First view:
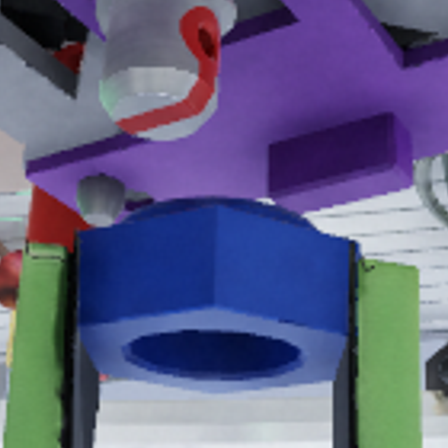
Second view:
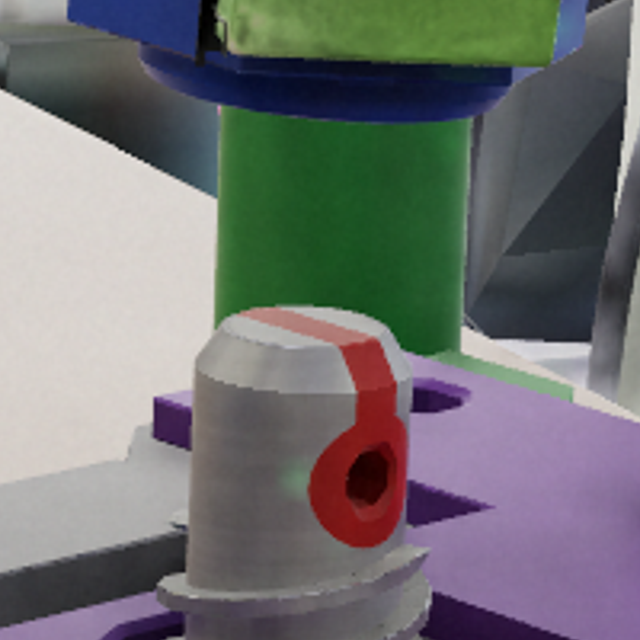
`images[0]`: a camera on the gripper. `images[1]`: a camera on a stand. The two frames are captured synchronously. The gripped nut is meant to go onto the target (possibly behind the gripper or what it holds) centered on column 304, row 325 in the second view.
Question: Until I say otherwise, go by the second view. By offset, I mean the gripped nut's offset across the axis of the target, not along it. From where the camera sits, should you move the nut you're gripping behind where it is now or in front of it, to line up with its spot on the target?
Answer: In front
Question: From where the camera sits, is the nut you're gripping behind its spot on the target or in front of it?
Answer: Behind
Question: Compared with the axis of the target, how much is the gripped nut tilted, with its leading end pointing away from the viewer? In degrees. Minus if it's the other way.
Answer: -1
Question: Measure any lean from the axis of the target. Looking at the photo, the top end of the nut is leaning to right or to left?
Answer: right
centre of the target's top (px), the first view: [156, 118]
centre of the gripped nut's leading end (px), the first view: [218, 237]
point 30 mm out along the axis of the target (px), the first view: [140, 330]
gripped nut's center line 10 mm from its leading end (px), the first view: [215, 311]
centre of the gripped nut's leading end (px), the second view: [323, 87]
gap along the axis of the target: 16.0 mm
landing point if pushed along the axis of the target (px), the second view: [315, 295]
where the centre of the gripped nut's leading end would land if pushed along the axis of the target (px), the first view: [222, 130]
